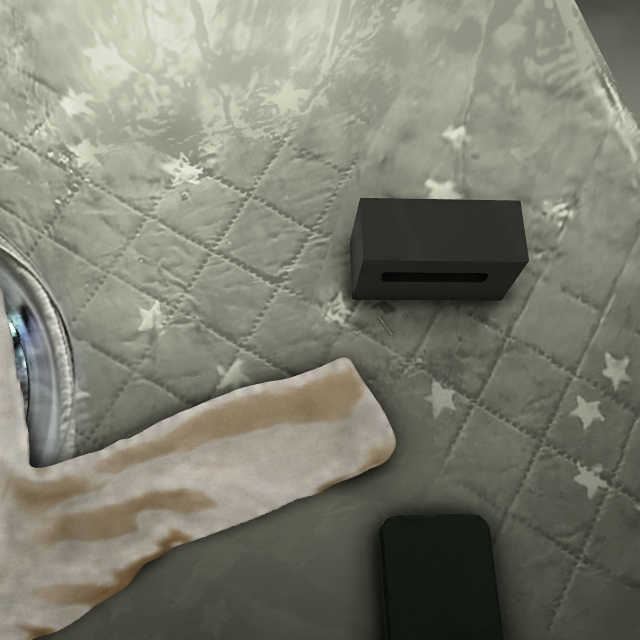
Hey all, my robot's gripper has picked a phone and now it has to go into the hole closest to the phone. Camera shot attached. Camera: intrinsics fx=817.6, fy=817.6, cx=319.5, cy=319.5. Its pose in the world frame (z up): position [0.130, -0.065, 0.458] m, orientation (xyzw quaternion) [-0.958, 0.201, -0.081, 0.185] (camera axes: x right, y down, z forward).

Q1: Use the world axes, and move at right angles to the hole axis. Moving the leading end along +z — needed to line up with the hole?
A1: yes
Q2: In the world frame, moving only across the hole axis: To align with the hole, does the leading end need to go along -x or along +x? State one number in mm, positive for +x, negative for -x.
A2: 7.6
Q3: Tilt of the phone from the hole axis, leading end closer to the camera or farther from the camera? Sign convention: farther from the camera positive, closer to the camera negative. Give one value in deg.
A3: 1
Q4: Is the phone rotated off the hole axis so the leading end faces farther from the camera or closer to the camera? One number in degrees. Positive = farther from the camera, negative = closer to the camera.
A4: 1
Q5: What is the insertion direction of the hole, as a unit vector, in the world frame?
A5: [0.39, 0.92, 0.00]
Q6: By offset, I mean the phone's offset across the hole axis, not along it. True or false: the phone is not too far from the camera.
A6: False
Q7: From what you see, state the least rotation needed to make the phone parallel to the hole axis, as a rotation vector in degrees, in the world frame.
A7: [1, -1, -1]
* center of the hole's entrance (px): (434, 277)
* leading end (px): (432, 515)
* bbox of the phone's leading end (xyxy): [385, 512, 479, 518]
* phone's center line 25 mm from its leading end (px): (436, 558)
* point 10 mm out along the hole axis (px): (435, 291)
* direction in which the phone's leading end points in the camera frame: [-0.04, -0.91, 0.41]
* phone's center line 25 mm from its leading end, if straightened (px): (435, 558)
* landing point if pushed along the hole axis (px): (414, 293)
